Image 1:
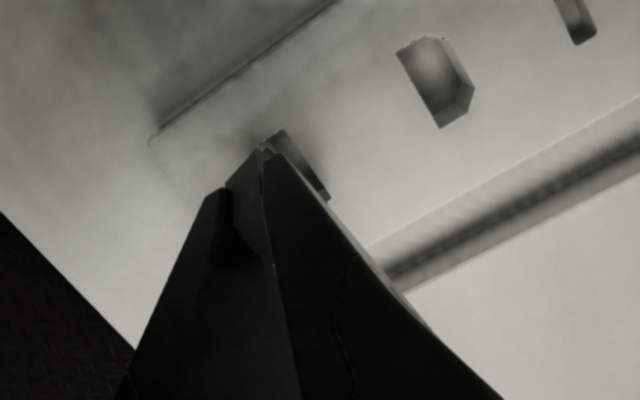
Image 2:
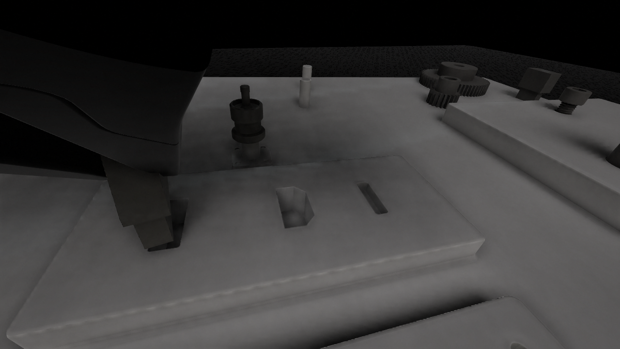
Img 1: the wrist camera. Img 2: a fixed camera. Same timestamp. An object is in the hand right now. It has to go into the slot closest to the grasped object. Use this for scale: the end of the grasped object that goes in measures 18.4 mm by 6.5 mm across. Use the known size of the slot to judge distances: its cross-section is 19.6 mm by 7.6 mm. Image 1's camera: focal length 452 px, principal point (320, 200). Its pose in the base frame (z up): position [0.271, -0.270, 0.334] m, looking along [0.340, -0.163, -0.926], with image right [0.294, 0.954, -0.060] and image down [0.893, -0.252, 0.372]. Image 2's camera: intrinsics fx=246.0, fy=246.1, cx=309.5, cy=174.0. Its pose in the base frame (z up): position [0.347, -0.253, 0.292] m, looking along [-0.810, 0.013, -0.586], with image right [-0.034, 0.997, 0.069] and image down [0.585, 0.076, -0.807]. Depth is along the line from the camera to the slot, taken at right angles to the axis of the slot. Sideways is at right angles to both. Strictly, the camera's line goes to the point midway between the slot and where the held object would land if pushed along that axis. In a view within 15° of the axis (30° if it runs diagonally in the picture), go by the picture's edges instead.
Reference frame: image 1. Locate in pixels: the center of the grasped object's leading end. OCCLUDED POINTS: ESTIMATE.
(288, 184)
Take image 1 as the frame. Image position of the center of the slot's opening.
(294, 172)
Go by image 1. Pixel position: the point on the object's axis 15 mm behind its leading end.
(276, 208)
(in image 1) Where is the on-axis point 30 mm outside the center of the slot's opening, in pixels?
(274, 230)
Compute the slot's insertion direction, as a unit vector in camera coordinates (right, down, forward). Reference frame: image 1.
[0.06, -0.37, 0.93]
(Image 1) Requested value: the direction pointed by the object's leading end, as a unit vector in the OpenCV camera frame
[0.09, -0.33, 0.94]
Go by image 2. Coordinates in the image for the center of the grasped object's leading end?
(158, 221)
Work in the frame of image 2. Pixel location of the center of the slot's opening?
(170, 221)
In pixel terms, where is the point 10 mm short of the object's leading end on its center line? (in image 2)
(147, 193)
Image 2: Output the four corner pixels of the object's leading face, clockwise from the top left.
(145, 205), (169, 199), (173, 240), (144, 249)
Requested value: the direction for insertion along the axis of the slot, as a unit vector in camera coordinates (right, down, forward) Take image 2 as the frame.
[-0.07, 0.81, 0.59]
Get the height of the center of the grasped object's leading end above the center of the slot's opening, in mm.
1.8
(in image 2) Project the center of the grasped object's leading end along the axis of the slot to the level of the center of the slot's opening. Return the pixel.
(160, 225)
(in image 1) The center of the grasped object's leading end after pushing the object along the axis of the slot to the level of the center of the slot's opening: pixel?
(289, 182)
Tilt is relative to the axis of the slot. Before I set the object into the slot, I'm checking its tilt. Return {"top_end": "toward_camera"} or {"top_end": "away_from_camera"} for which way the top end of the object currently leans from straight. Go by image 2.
{"top_end": "away_from_camera"}
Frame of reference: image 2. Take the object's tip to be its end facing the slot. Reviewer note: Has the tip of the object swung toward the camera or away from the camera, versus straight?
The tip has swung 3° toward the camera.
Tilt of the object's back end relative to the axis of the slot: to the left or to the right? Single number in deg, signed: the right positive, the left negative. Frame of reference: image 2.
+1
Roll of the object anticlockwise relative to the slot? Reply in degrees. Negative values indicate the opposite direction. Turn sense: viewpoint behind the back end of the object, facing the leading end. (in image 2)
+13
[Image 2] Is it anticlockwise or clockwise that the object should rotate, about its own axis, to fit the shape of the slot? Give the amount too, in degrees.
13 degrees clockwise
